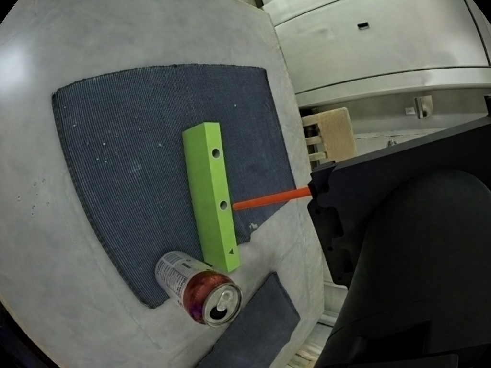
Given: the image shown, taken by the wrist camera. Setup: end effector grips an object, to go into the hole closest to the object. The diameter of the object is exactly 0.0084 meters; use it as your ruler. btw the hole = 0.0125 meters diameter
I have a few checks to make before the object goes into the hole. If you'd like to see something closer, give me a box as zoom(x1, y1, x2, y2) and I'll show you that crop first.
zoom(170, 160, 270, 260)
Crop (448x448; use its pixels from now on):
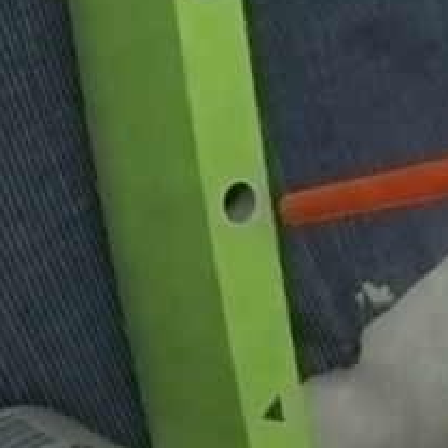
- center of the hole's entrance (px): [240, 203]
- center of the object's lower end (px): [290, 209]
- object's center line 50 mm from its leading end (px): [422, 182]
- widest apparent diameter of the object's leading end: 30 px
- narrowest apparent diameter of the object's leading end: 23 px
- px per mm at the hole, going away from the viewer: 2.6
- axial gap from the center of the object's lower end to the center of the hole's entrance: 0.020 m
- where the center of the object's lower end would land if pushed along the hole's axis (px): [244, 204]
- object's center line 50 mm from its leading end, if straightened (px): [430, 224]
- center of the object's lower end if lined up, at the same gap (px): [285, 208]
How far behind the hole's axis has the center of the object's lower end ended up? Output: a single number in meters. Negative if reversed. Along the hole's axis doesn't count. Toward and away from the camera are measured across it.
0.002
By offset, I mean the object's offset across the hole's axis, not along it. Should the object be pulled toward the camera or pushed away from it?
pulled
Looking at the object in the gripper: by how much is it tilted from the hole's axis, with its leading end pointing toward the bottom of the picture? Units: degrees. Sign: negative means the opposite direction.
12
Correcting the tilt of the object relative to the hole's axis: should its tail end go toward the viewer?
no
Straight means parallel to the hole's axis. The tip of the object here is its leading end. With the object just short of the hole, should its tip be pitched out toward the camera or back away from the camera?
Out toward the camera
